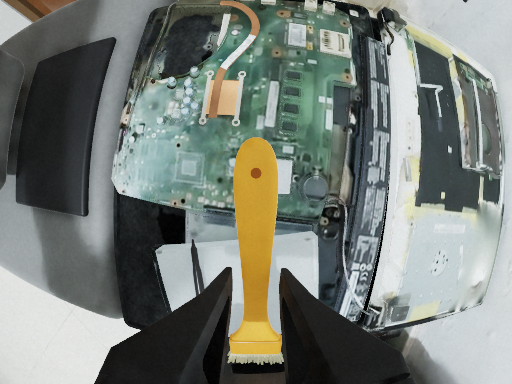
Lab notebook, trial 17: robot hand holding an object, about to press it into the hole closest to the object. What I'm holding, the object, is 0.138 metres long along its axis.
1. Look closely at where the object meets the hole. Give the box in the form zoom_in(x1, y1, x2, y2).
zoom_in(140, 114, 410, 384)
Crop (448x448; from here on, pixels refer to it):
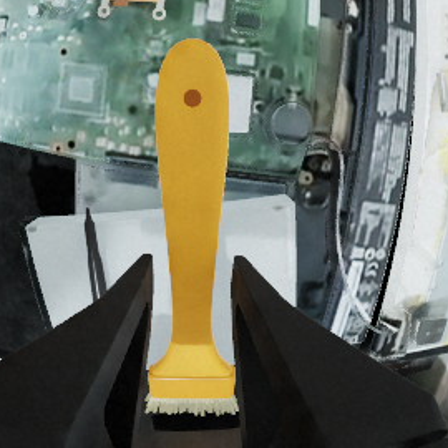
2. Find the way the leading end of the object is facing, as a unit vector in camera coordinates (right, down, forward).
[0.00, 0.98, 0.20]
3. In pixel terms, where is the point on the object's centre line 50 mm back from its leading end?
(192, 323)
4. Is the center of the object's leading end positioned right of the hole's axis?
No
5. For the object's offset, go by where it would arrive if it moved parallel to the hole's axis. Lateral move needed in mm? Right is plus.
2.1 mm
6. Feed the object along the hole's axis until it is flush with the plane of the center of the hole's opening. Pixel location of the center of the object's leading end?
(193, 419)
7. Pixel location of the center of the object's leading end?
(191, 409)
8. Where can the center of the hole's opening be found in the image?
(199, 421)
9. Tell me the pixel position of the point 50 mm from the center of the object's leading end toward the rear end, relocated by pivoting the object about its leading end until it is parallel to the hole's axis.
(177, 310)
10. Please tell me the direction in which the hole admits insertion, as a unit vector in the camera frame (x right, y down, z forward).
[0.10, 0.99, 0.04]
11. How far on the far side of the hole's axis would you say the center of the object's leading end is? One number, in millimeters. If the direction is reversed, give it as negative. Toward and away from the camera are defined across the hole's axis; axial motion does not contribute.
1.7
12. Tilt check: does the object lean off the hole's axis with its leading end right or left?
Left
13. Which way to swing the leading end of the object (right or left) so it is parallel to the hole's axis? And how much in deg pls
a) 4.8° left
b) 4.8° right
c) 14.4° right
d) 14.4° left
b
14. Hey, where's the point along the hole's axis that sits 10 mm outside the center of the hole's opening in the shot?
(196, 405)
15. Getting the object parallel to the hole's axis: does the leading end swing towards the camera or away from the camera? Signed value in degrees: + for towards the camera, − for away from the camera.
10.0
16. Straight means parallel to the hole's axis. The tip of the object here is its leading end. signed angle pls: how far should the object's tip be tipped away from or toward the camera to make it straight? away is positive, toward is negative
-10.0°
